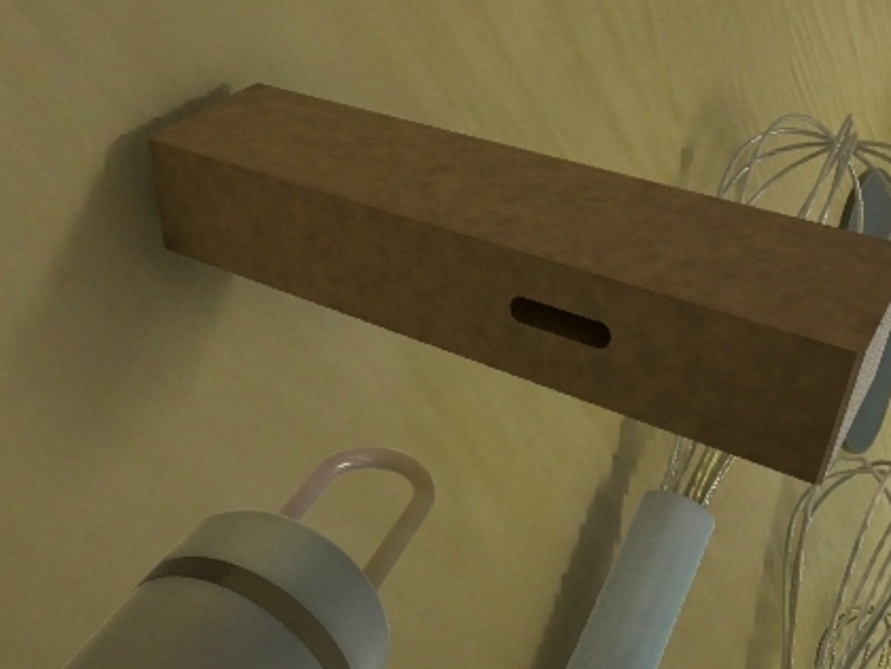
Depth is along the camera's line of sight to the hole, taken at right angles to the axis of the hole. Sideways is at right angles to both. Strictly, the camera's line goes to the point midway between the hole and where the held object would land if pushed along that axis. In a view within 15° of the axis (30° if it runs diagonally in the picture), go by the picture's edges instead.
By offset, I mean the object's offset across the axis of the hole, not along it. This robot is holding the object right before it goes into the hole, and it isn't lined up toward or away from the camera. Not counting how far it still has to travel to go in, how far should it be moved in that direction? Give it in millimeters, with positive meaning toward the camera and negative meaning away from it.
-4.3 mm

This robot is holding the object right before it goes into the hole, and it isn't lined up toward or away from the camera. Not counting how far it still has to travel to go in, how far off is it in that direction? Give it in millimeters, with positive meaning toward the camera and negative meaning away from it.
+4.3 mm

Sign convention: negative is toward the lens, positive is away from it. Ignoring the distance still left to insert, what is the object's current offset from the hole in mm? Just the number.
-4.3

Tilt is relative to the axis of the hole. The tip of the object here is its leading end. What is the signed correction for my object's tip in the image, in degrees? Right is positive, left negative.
5°

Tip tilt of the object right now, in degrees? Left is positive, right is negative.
+5°

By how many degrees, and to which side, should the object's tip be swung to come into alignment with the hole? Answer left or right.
5 degrees, right

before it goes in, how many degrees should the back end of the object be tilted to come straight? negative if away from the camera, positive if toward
-7°
